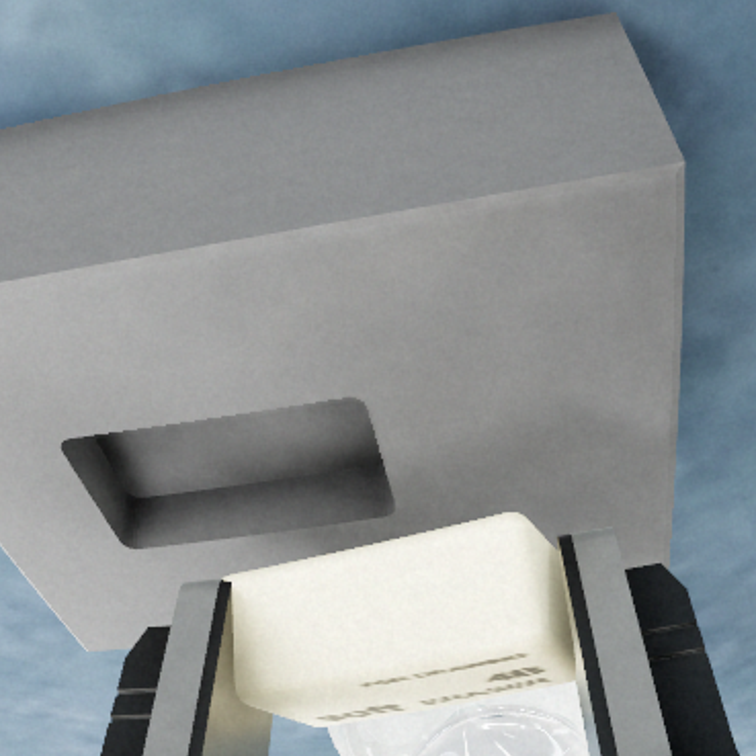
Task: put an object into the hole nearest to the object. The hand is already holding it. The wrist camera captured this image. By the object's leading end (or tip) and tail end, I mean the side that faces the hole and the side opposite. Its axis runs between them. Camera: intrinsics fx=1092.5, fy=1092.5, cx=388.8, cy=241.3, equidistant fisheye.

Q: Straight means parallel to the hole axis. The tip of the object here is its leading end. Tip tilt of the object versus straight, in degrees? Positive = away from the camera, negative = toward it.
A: -12°
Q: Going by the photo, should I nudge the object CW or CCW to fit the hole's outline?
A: Nudge it 14° CW.
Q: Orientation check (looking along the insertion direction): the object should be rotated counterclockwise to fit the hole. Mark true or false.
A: False
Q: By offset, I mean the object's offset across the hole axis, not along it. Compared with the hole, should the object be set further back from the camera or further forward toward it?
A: Further back
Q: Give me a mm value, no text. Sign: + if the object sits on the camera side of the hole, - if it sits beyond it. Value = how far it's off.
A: 2.9
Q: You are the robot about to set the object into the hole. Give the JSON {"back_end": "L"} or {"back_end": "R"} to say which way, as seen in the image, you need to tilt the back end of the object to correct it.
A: {"back_end": "L"}
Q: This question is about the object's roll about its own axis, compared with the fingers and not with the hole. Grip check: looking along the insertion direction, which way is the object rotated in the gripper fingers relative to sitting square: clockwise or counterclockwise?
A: Counterclockwise
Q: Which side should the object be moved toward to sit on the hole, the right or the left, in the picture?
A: left
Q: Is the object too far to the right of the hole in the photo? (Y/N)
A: Y
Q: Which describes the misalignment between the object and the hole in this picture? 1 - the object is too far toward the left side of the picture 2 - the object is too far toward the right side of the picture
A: 2
